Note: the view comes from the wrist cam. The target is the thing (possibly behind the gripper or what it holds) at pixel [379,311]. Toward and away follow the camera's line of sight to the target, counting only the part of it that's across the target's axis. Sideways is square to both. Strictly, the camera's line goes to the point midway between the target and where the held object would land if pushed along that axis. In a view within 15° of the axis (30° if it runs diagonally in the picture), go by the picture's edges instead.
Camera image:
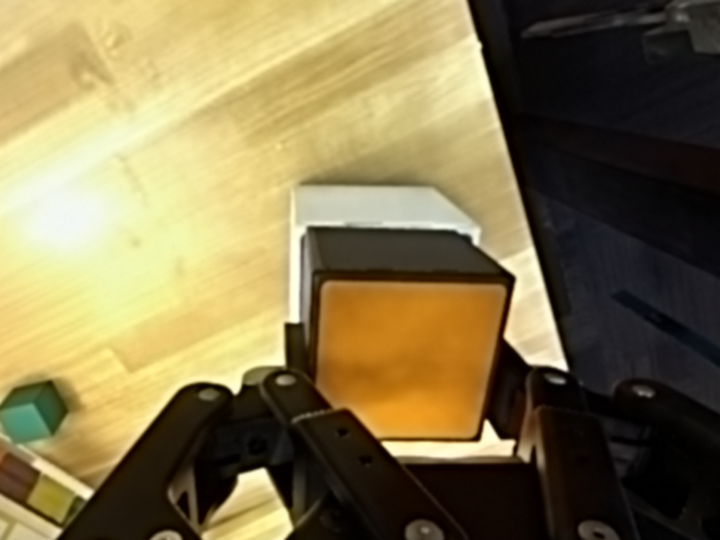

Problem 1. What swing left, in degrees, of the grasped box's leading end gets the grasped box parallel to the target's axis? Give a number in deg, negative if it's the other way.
-1

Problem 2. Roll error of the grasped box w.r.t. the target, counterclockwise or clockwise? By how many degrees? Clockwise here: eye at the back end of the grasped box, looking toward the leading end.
clockwise, 1°

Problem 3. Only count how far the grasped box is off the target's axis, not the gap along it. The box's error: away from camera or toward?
Toward the camera.

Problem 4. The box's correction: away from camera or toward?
Away from the camera.

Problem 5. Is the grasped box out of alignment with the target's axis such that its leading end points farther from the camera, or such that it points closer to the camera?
farther

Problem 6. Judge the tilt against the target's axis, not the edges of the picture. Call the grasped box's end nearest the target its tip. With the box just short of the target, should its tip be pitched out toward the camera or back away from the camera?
Out toward the camera

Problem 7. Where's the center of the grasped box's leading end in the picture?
(374, 297)

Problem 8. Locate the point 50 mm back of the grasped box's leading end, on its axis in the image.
(401, 358)

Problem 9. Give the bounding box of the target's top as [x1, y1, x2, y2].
[290, 224, 483, 385]

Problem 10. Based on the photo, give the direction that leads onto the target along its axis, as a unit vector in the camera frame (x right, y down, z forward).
[-0.01, -0.46, 0.89]

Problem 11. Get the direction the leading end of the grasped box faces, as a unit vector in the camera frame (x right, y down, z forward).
[-0.01, -0.41, 0.91]

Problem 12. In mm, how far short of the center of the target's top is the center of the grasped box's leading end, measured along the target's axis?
9.8 mm

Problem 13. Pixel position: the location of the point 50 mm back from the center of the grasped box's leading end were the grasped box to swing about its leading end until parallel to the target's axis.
(400, 366)

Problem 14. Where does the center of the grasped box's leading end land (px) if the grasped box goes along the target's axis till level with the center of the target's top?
(370, 286)
